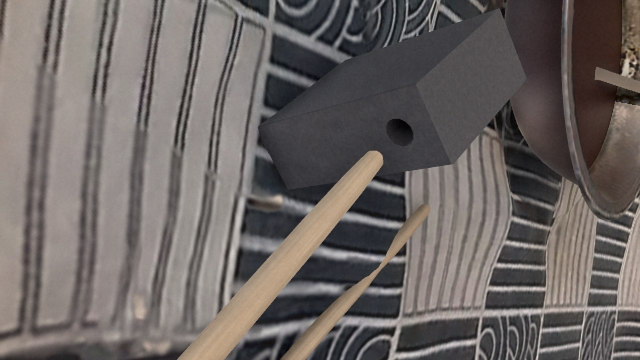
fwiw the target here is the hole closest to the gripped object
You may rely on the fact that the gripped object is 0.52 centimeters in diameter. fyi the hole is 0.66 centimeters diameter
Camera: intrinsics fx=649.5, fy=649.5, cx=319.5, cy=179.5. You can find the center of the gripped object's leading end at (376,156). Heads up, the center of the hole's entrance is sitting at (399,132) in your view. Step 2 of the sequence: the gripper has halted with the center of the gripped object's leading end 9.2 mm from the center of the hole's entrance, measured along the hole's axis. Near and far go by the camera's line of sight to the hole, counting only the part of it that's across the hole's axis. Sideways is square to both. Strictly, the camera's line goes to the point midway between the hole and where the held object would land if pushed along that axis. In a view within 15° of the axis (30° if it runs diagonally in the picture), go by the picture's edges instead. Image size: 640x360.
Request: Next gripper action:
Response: Tilt the gripped object's rear end 3 deg up in the image, pivoting on its leading end. Then slide it straight in.

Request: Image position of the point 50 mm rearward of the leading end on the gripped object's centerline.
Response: (223,333)

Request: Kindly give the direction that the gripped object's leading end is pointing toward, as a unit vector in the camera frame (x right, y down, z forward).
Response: [0.52, -0.56, 0.64]

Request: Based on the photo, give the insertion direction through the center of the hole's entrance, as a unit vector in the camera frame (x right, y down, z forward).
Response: [0.57, -0.52, 0.64]
